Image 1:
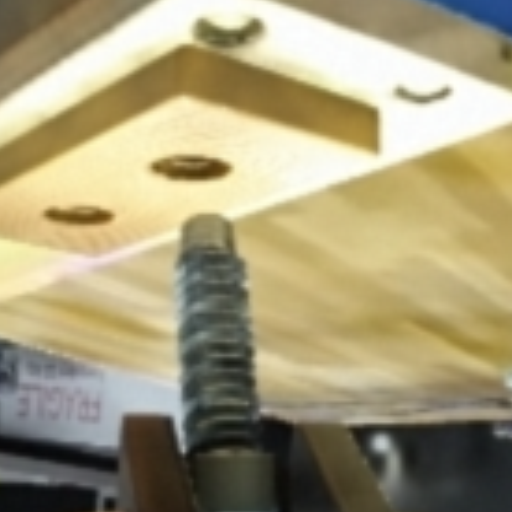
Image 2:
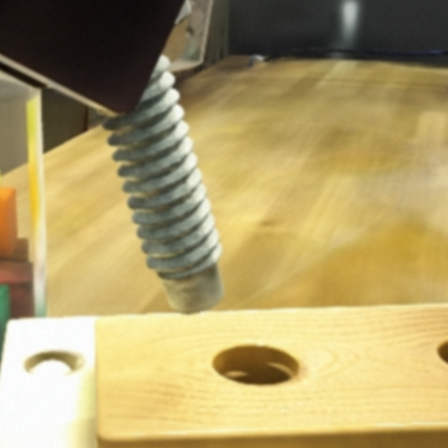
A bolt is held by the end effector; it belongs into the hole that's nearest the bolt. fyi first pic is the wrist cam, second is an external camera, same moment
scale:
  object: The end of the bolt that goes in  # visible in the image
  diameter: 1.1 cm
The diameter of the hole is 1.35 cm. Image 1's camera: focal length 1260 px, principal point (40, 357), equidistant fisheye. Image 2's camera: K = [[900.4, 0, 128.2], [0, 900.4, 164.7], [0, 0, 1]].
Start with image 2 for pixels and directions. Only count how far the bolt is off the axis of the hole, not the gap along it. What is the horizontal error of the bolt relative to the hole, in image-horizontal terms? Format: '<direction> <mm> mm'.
left 8.9 mm

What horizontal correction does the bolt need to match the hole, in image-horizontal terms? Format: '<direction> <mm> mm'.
right 8.9 mm

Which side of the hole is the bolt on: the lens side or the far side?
the lens side

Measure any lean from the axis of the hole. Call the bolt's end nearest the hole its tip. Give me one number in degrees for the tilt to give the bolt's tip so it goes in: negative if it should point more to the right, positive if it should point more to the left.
+15°

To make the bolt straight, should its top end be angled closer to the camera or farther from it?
It should be angled farther from the camera.

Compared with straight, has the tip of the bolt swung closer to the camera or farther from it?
farther
